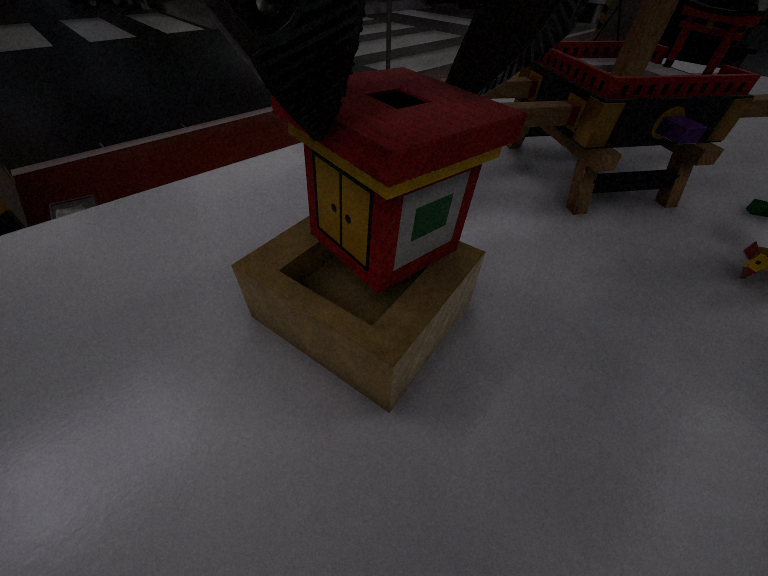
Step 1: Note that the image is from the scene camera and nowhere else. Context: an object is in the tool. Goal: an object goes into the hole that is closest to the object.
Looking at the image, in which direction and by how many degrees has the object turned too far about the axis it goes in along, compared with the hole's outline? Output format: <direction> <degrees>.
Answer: clockwise 14
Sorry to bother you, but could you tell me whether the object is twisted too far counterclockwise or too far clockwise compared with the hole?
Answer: Clockwise
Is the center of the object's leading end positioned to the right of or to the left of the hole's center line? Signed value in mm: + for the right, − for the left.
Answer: +11.7
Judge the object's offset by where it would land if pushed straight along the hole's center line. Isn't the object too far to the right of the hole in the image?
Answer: Yes
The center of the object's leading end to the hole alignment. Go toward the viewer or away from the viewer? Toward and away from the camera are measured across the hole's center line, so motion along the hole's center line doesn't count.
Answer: Toward
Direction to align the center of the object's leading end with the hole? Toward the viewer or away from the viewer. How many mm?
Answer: Toward, 13.7 mm
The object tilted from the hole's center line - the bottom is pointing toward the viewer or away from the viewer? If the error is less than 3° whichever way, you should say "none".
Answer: none
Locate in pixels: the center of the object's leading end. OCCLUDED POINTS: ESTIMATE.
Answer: [383, 242]
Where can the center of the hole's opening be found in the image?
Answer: [360, 263]
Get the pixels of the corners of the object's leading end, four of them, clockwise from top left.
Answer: [310, 233], [388, 203], [457, 250], [377, 295]
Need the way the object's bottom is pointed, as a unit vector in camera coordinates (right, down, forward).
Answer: [-0.08, 0.70, 0.71]
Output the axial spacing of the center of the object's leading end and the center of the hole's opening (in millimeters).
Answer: 2.3 mm
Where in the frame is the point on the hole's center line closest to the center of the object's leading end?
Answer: [360, 259]
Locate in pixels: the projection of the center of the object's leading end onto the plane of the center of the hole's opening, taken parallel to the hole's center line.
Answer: [383, 245]
